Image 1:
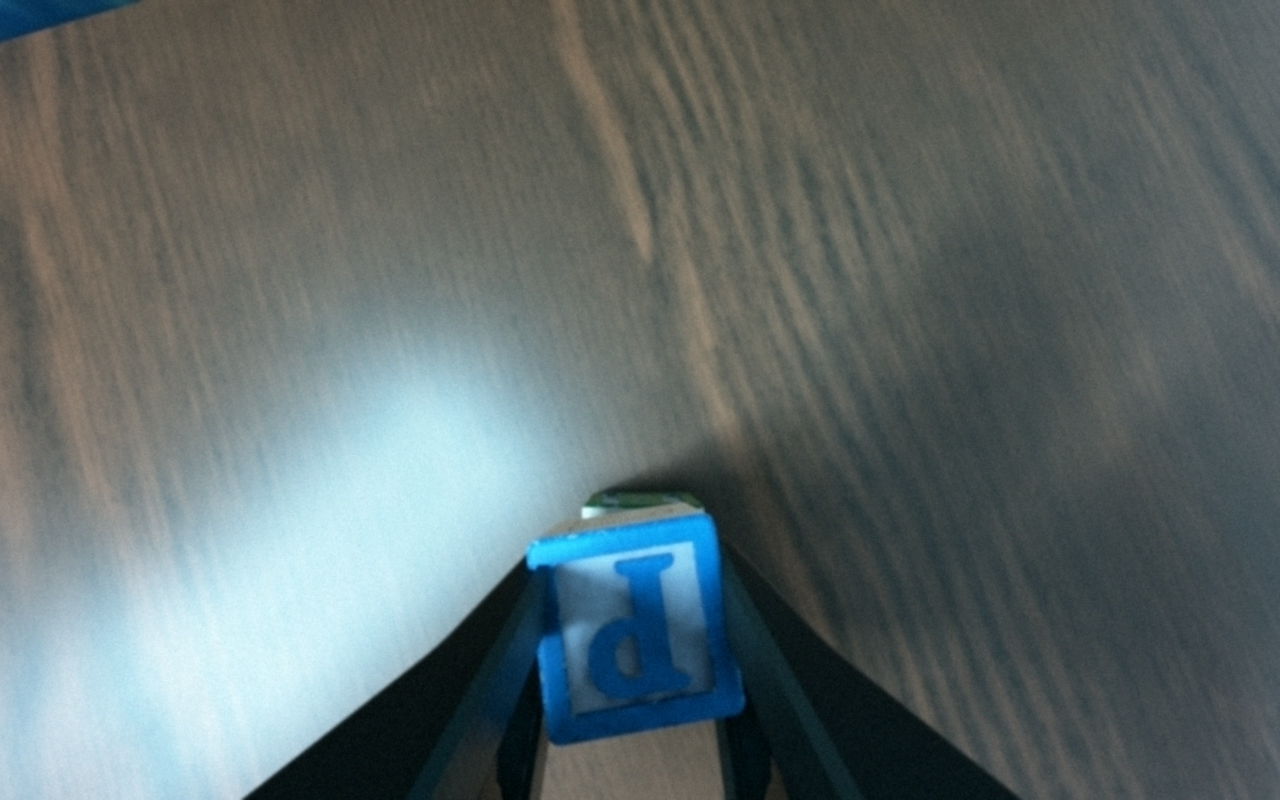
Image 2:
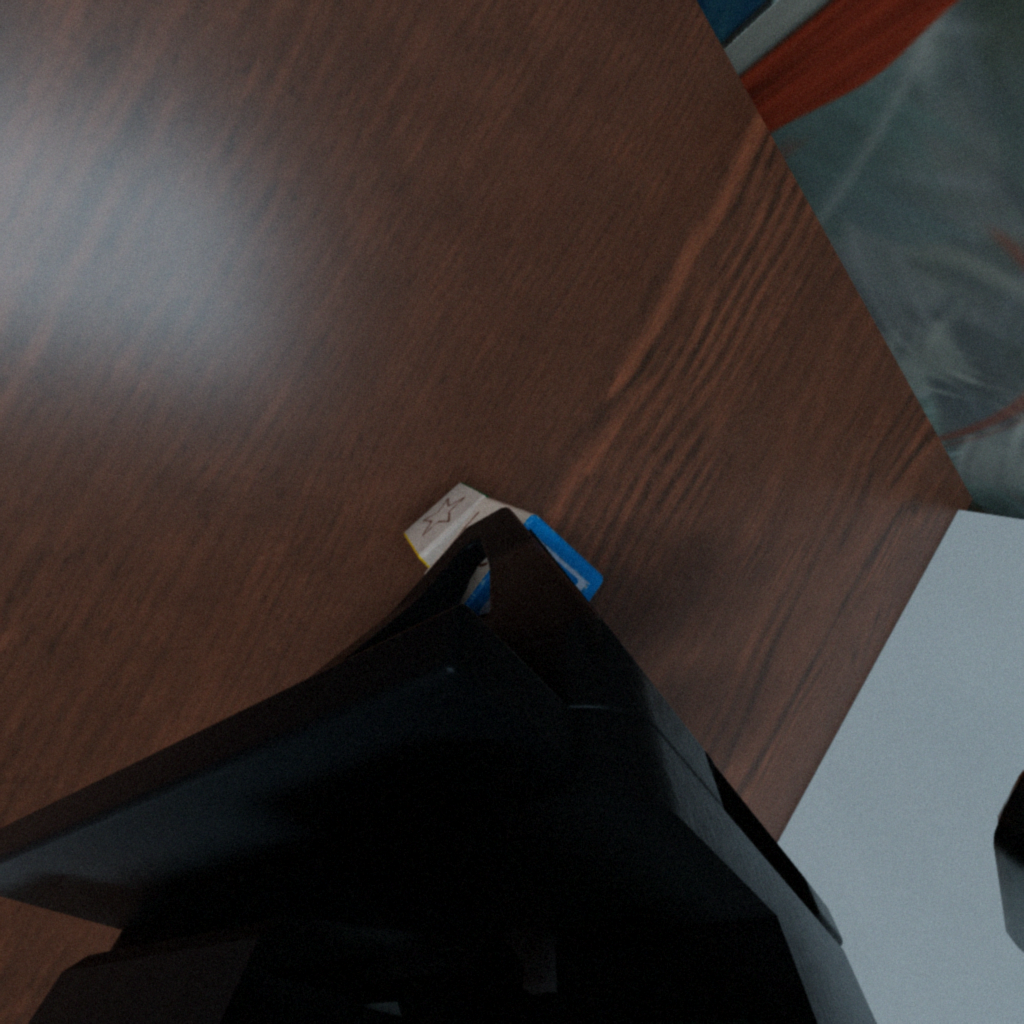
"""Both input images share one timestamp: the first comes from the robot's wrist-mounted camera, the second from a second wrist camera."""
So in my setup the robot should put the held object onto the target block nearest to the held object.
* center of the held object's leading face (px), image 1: [632, 581]
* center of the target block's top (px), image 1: [643, 568]
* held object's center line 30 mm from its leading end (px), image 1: [633, 626]
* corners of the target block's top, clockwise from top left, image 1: [582, 504], [704, 504], [705, 633], [580, 634]
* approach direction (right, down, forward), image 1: [-0.02, 0.10, 1.00]
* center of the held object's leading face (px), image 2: [488, 561]
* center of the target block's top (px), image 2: [481, 555]
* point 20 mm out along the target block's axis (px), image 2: [503, 577]
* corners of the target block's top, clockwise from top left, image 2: [417, 558], [487, 493], [536, 553], [474, 614]
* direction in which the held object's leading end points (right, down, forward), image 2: [-0.45, -0.17, 0.88]
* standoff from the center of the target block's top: 12 mm
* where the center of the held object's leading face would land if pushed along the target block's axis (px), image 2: [476, 550]
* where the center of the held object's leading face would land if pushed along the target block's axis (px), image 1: [632, 567]

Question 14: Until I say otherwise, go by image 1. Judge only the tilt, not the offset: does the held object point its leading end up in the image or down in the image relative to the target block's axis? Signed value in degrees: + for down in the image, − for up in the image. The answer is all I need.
3.6

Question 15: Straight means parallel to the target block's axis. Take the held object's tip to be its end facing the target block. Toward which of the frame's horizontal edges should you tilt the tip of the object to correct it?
Toward the top edge

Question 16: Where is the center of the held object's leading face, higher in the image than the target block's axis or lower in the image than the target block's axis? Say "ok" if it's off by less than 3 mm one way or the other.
ok

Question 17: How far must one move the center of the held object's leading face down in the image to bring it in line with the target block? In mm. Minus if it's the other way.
0

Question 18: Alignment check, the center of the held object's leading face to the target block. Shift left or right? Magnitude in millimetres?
right, 3 mm

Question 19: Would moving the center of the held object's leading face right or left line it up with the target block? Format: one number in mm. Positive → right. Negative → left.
3

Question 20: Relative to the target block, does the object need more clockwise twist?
Yes.

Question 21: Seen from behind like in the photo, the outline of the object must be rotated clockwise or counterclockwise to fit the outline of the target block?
clockwise

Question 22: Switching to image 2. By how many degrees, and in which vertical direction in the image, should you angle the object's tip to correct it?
2.2° up

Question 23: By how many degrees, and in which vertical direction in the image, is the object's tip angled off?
2.2° down
